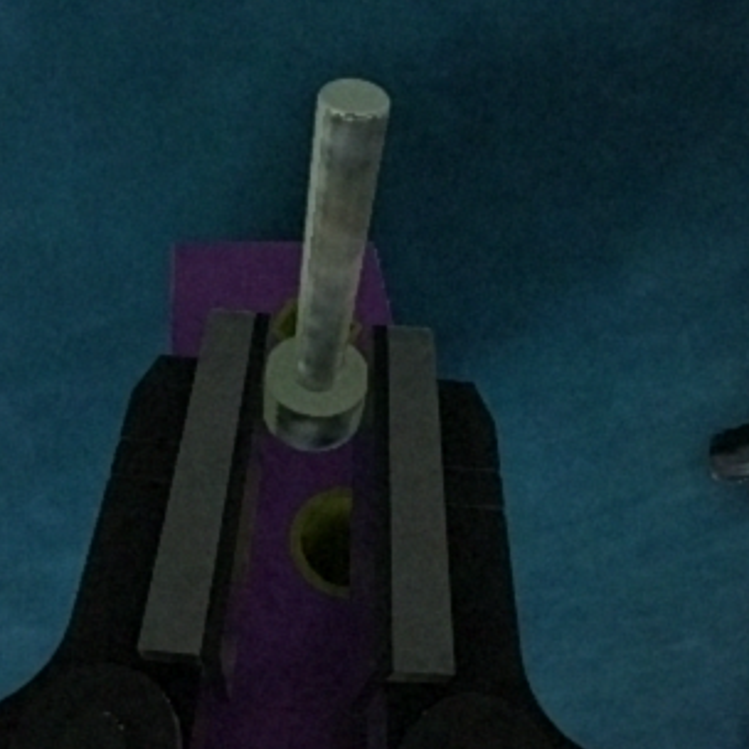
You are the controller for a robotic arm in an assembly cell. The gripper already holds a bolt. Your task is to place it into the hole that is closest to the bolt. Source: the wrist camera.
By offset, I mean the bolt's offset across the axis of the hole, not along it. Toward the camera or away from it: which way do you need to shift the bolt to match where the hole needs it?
Toward
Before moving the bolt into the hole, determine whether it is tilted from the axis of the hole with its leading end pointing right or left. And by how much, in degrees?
0°
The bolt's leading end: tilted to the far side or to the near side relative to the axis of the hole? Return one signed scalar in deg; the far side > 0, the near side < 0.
0
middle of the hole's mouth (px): (348, 540)
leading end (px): (311, 411)
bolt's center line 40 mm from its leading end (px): (352, 115)
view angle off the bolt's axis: 35°
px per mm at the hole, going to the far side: 6.1
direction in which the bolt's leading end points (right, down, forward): [-0.09, 0.64, 0.76]
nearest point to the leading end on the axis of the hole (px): (378, 431)
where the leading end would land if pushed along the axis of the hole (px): (296, 523)
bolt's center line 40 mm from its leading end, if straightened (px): (353, 118)
